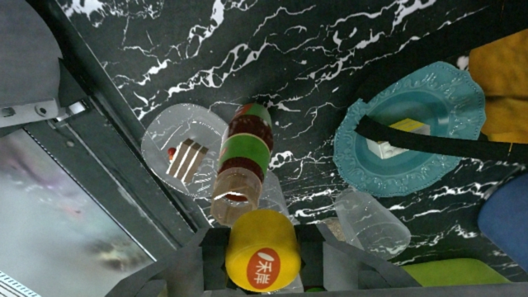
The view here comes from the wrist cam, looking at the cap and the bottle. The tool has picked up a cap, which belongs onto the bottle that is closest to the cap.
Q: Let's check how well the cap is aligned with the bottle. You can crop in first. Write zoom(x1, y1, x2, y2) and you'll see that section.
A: zoom(180, 140, 330, 290)
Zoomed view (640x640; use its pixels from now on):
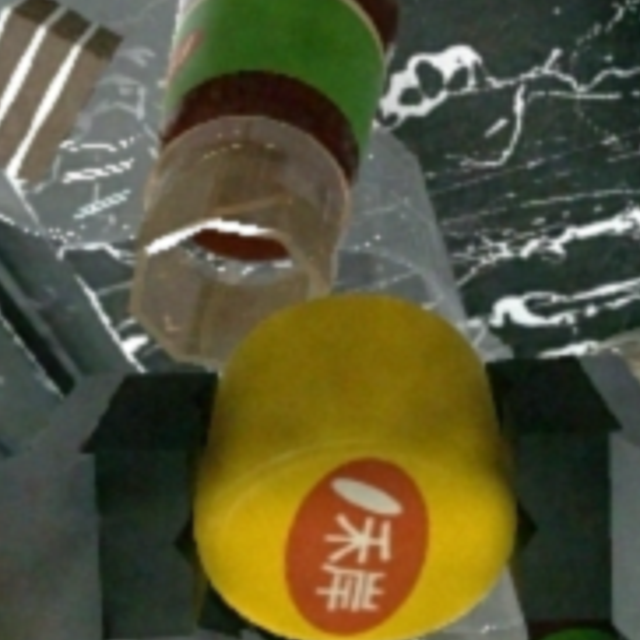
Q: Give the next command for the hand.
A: Swing the cap's tail end 5° farther from the camera, pivoting on its leading end. Shift the cap 16.2 mm left and 3.2 mm closer to the camera. Then slide it straight on.
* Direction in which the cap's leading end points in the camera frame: [-0.02, -0.34, 0.94]
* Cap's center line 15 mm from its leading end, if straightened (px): (352, 539)
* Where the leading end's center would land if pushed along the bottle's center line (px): (354, 330)
